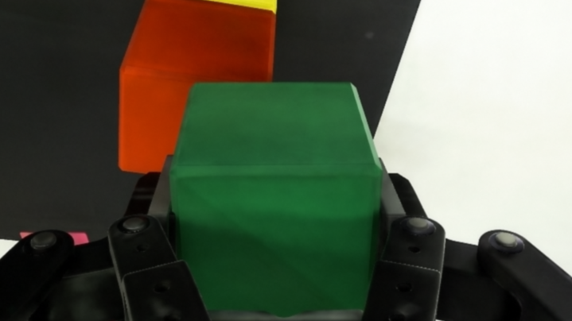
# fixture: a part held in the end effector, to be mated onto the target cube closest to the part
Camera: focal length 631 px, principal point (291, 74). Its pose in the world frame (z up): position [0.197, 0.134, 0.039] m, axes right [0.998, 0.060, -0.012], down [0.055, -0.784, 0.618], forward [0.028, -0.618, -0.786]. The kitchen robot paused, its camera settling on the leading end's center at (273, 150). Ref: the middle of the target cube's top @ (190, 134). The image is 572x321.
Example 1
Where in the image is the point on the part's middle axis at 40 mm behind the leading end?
(276, 230)
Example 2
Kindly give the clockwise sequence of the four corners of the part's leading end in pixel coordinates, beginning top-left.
(191, 80), (355, 80), (346, 213), (198, 215)
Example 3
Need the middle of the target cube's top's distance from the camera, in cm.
22.3 cm
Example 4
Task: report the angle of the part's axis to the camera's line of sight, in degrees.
31°
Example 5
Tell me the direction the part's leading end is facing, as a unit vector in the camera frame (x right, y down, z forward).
[-0.05, -0.41, 0.91]
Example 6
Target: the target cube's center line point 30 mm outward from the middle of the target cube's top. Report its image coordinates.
(176, 201)
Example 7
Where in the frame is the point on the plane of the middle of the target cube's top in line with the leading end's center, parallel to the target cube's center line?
(274, 114)
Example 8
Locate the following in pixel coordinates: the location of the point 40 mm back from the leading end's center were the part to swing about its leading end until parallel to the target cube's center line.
(268, 257)
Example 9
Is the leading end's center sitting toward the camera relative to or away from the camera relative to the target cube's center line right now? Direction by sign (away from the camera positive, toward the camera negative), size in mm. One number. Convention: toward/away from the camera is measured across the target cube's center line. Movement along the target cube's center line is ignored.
-13.9
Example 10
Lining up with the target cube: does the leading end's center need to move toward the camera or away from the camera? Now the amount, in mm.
away, 13.9 mm
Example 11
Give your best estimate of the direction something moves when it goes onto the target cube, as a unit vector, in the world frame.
[0.00, 0.00, -1.00]
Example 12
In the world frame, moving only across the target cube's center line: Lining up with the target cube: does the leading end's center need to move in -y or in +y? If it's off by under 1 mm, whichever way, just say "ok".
-y
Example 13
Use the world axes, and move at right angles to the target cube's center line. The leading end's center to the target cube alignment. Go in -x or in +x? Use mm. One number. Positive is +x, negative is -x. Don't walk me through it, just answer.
-29.0
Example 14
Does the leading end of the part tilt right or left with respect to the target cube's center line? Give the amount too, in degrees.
left, 1°
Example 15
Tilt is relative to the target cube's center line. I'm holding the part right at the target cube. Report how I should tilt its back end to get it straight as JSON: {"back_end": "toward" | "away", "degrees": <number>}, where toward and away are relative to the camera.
{"back_end": "away", "degrees": 14}
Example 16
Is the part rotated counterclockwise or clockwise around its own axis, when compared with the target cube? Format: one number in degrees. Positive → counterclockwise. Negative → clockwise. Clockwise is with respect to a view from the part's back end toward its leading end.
9
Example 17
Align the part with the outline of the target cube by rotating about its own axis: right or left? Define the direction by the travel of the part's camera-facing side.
right
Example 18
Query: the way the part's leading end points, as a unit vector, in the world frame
[-0.04, -0.25, -0.97]
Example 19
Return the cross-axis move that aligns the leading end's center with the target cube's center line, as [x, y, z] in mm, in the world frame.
[-29.0, -11.3, 0.0]
